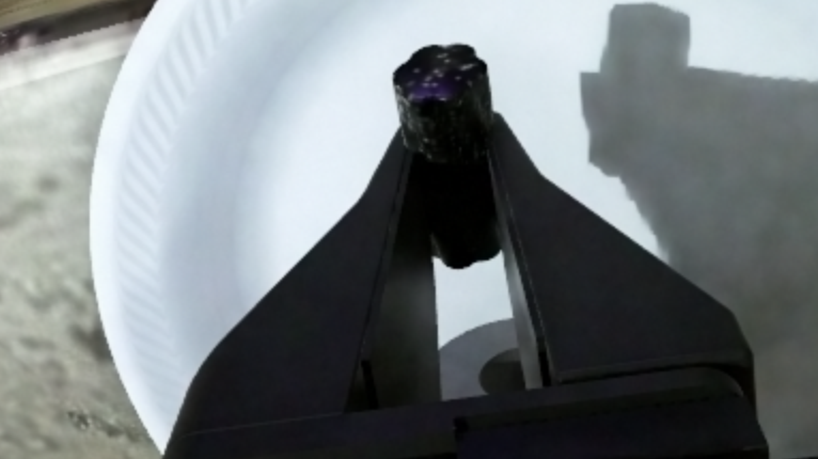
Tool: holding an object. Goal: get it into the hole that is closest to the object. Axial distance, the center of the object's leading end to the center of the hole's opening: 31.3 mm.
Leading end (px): [467, 237]
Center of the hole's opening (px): [521, 372]
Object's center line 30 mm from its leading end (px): [445, 108]
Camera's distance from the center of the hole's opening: 21.0 cm
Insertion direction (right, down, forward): [0.13, 0.94, 0.32]
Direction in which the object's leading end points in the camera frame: [0.12, 0.79, 0.60]
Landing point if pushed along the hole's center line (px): [489, 384]
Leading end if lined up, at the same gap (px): [501, 226]

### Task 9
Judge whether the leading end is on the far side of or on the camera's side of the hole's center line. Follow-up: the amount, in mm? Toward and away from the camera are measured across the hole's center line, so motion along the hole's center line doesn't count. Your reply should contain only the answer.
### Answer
Camera's side, 2.5 mm

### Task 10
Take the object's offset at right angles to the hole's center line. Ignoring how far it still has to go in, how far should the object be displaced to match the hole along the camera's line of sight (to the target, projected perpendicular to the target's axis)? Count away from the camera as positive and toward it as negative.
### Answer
+2.5 mm

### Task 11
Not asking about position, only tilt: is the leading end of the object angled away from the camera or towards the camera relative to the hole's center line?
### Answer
Away

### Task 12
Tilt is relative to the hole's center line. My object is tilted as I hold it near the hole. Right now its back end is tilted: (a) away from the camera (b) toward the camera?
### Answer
b
